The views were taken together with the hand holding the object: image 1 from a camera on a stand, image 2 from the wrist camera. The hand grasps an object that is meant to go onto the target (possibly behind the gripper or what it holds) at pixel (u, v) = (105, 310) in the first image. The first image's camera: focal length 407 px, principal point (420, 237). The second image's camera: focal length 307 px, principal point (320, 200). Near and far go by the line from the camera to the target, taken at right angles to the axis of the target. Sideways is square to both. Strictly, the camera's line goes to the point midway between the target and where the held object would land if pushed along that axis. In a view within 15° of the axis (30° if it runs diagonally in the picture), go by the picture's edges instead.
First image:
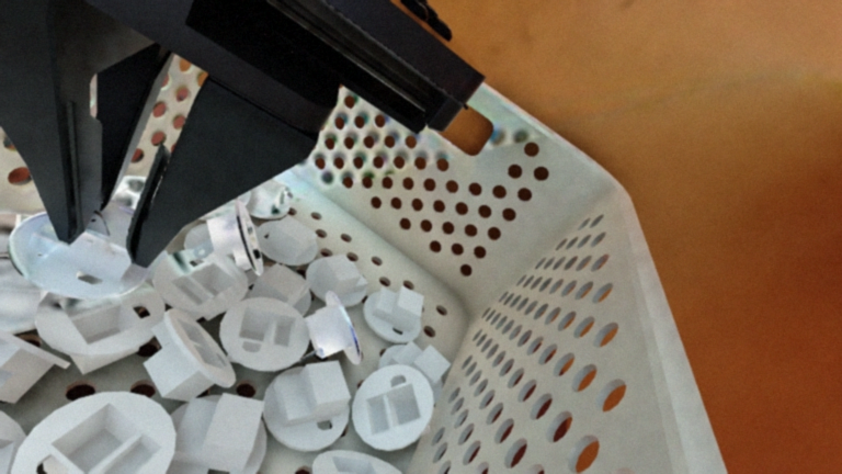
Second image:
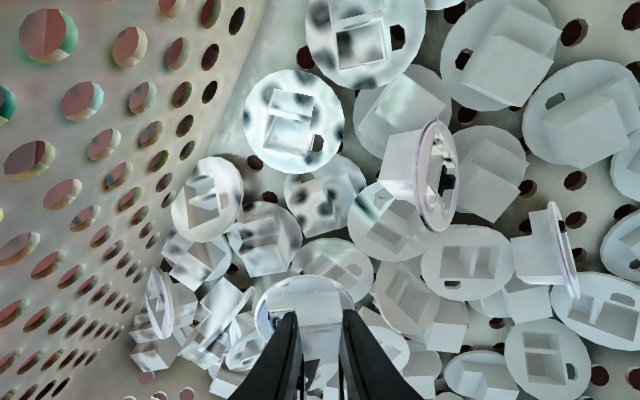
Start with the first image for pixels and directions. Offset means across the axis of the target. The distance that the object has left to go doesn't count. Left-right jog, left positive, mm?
-7 mm
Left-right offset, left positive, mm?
7 mm
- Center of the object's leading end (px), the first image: (85, 256)
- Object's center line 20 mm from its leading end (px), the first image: (108, 210)
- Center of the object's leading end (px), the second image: (305, 312)
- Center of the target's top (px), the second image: (331, 275)
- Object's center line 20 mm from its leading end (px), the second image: (309, 364)
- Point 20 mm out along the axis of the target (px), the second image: (327, 312)
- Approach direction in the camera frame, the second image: [0.11, -0.42, 0.90]
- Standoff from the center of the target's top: 21 mm
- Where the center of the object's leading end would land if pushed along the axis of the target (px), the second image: (313, 272)
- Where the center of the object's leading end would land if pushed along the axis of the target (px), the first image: (81, 302)
